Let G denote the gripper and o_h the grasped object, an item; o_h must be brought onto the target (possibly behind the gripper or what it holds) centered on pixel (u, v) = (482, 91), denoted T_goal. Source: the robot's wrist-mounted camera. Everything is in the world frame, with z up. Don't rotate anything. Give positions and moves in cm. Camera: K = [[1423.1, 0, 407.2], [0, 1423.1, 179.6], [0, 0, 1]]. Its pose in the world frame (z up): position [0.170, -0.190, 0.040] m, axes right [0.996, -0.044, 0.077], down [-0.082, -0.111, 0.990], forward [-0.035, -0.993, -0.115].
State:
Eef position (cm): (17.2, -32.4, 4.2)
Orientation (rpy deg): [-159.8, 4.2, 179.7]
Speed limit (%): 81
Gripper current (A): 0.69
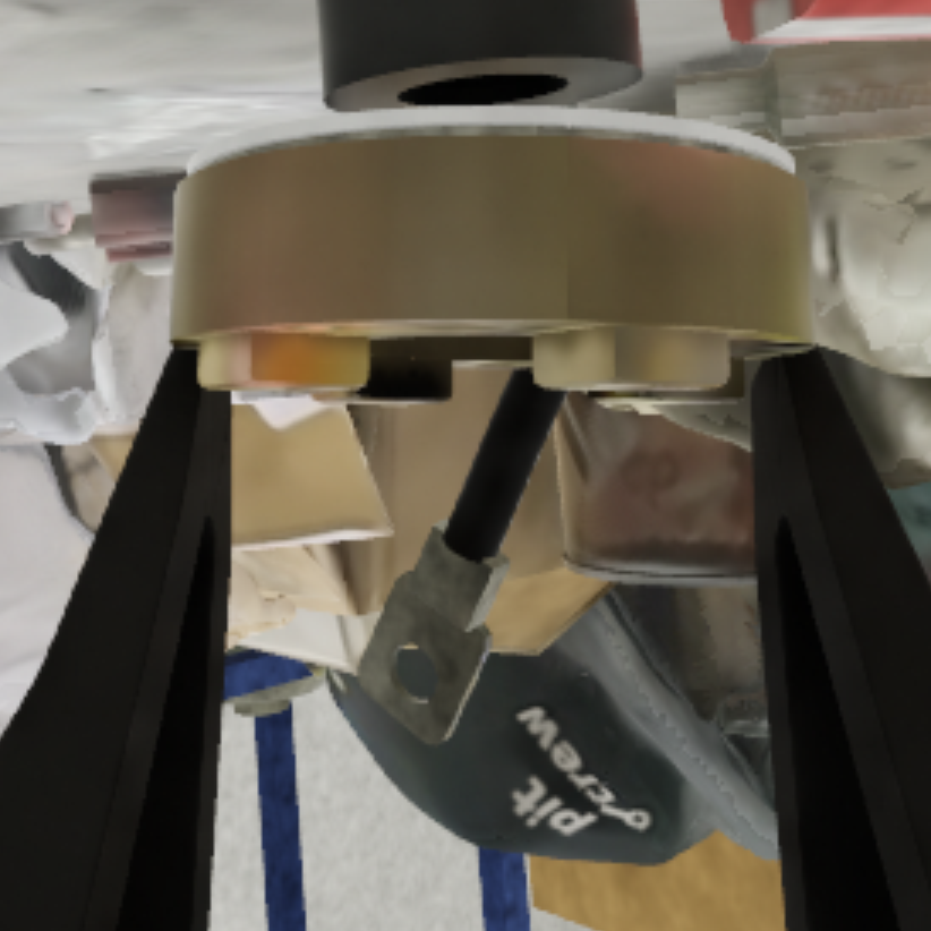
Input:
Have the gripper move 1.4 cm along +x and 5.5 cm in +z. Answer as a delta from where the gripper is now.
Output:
(1.4, 0.0, 5.5)
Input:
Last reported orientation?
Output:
[-159.8, 4.2, 179.7]
